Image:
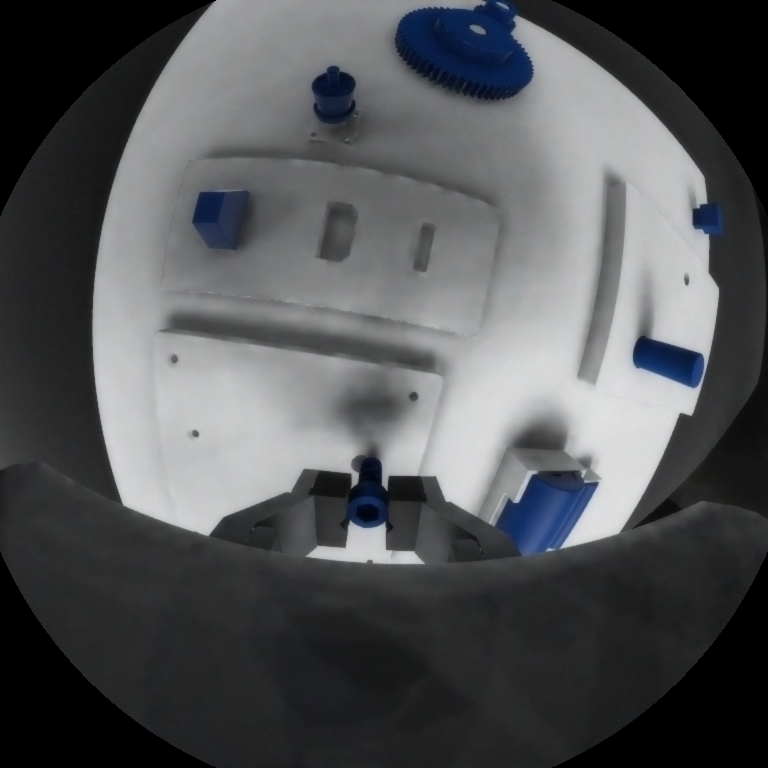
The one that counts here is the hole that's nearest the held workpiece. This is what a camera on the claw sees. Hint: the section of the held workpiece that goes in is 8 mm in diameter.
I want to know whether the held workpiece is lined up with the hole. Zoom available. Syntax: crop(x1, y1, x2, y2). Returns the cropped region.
crop(320, 410, 430, 520)
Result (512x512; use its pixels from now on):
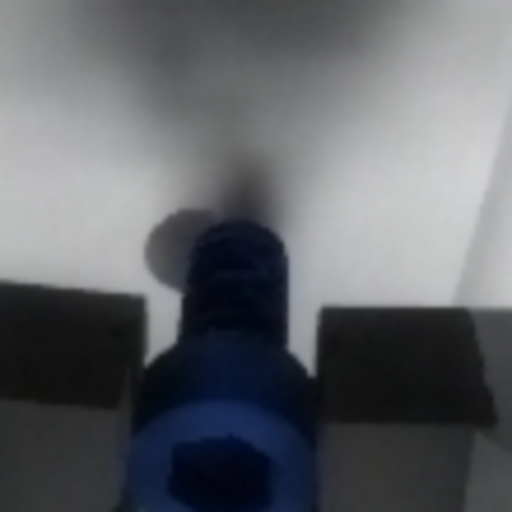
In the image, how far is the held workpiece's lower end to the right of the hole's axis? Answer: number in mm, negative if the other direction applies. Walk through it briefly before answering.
Leading end at (238, 260), hole at (194, 252)
Gap along the axis ≈ 2.8 mm
Pushed straight in, it lands at (235, 241)
Its miss has a component of 42.0 px right
Scale that way ≈ 12.14 px/mm
Offset = 42.0 / 12.14 = 3.5 mm
Answer: 3.5
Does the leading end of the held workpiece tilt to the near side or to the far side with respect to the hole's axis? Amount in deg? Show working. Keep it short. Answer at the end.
If it were straight, the held workpiece would be seen about 34° from end-on
It's seen about 30° from end-on
Its back end leans 34 - 30 = 4° to the near side, so its leading end points to the far side
Answer: Far side, 4 degrees
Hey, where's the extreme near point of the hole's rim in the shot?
(189, 210)
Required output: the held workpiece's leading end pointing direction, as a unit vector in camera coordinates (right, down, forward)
[0.00, -0.23, 0.97]
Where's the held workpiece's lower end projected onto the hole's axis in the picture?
(196, 271)
